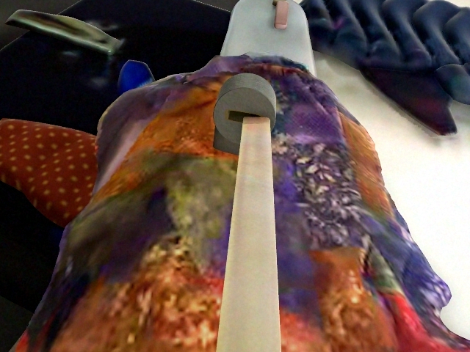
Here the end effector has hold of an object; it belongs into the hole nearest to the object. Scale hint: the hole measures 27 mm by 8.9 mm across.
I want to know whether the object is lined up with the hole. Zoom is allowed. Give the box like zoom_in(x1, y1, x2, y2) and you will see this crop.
zoom_in(200, 60, 320, 180)
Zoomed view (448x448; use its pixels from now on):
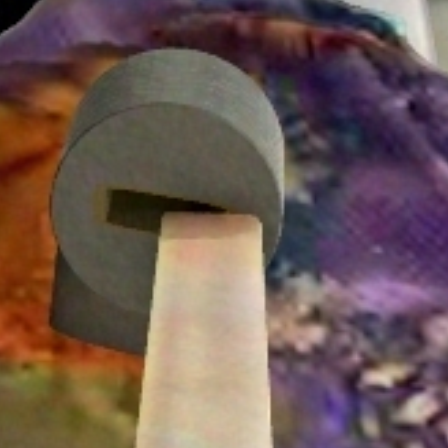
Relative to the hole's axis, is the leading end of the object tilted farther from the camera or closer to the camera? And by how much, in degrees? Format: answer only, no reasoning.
farther, 6.0°
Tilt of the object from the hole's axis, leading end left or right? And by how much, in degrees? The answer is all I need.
left, 1.1°
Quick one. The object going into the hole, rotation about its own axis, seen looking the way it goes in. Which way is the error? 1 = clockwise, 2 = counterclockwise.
2
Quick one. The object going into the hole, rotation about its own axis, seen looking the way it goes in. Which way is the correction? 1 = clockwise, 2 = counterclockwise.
1
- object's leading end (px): [212, 218]
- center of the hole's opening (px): [165, 215]
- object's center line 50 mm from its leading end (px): [208, 310]
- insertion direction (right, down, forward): [0.09, -0.55, 0.83]
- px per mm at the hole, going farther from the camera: 4.3
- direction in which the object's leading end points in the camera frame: [0.06, -0.46, 0.88]
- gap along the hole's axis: 1.1 mm
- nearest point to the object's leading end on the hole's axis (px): [165, 217]
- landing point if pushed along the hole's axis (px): [212, 215]
